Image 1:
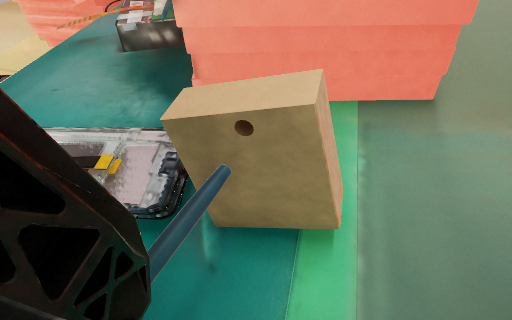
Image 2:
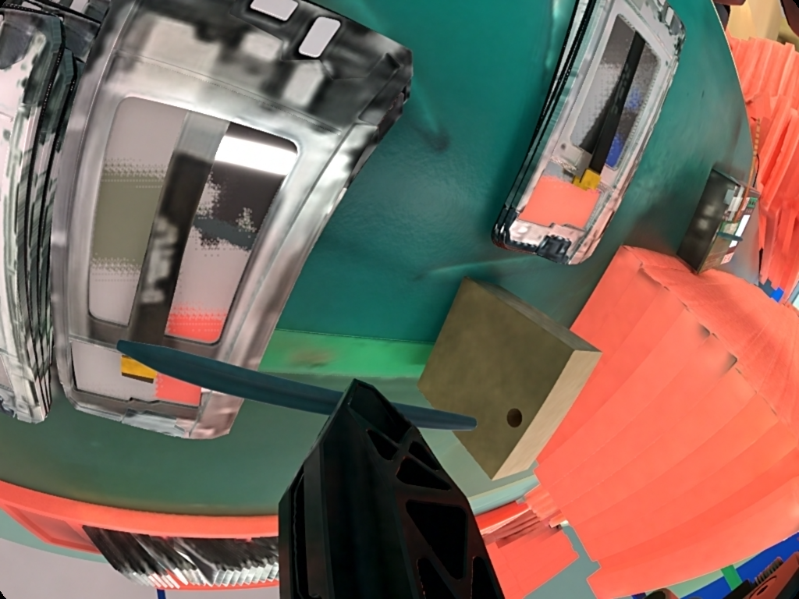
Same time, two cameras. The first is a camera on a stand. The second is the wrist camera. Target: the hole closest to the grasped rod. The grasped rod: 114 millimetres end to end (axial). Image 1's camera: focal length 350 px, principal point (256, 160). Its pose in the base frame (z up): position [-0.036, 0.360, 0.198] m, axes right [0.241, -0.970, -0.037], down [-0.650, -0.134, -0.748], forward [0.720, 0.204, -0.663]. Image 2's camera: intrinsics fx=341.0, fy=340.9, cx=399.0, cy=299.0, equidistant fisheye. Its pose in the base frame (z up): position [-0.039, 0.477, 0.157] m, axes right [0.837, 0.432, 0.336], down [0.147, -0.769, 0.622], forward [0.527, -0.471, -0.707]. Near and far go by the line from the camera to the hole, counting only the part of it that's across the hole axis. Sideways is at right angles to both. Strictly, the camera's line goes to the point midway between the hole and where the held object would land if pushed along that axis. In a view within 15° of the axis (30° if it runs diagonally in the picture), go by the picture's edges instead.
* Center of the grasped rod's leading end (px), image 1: (226, 168)
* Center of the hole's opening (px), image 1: (244, 128)
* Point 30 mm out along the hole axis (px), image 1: (221, 177)
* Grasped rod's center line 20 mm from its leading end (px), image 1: (196, 206)
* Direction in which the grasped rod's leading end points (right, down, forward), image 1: [0.45, -0.63, 0.64]
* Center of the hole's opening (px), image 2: (514, 417)
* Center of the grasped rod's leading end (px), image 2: (472, 423)
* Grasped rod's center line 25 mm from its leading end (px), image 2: (427, 418)
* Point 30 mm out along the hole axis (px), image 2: (463, 425)
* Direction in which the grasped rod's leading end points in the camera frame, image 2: [0.73, 0.33, 0.60]
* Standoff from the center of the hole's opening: 25 mm
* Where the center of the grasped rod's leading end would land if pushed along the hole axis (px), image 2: (514, 417)
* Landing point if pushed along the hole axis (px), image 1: (244, 128)
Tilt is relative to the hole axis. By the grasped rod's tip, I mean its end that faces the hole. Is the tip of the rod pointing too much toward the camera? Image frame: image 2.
No
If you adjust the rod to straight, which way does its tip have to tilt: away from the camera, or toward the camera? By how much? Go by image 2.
Toward the camera, 10 degrees
